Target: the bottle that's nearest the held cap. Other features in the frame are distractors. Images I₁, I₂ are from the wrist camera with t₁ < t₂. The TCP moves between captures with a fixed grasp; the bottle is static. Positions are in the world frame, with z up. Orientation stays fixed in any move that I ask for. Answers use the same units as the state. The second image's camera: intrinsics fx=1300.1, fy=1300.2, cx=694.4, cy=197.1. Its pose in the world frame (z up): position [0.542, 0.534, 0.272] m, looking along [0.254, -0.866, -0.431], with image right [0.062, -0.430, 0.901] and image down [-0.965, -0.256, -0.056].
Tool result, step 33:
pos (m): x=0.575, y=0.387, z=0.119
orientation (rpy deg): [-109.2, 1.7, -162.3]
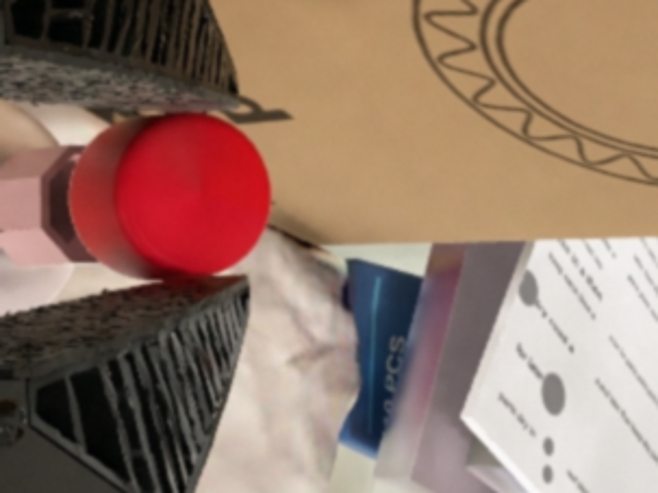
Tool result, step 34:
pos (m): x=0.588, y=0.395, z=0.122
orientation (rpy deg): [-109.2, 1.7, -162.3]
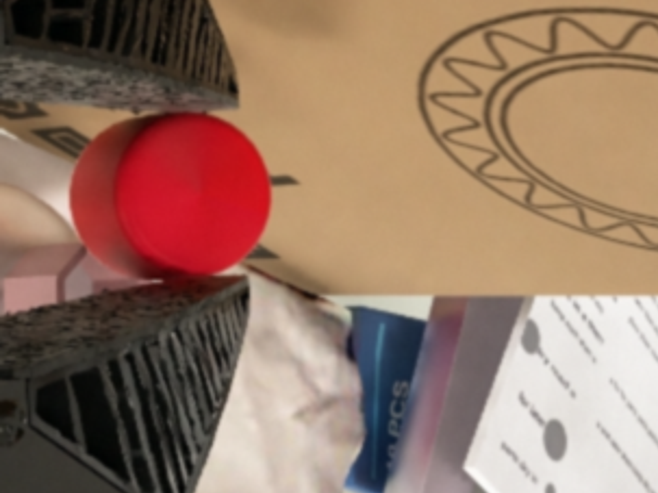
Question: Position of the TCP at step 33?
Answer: x=0.575, y=0.387, z=0.119
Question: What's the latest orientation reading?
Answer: [-109.2, 1.7, -162.3]
